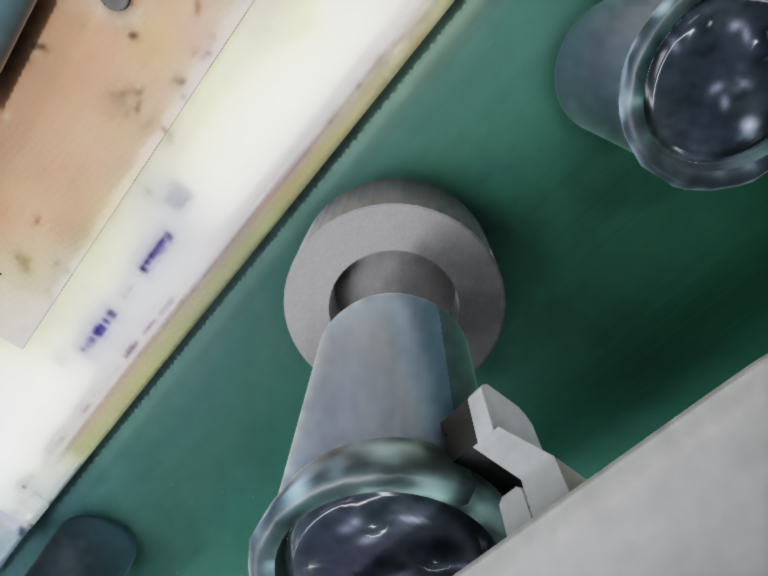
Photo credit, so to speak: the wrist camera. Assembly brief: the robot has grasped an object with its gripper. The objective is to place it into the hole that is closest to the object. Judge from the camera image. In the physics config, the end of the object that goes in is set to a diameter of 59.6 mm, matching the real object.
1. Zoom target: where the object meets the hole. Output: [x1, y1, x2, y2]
[60, 106, 530, 576]
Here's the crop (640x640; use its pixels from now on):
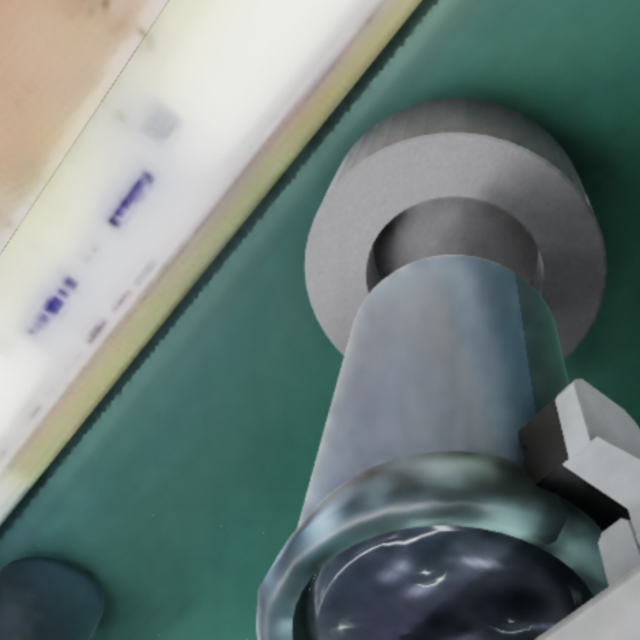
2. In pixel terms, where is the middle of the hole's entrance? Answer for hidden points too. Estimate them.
[454, 279]
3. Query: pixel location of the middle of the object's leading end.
[454, 342]
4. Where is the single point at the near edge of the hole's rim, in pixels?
[457, 196]
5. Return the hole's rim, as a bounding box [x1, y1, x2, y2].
[365, 196, 543, 354]
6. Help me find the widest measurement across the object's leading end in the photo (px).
199 px
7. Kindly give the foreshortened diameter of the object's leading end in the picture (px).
169 px
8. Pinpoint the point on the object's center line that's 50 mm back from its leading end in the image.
[451, 459]
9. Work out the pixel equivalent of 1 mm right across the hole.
2.8
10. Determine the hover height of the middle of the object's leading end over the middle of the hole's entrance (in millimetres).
45 mm
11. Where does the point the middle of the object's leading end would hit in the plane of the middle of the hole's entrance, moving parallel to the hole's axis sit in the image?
[456, 271]
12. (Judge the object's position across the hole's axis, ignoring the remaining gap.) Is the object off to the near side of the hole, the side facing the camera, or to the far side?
near
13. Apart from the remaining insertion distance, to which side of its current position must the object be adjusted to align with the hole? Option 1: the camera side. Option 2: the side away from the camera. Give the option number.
2
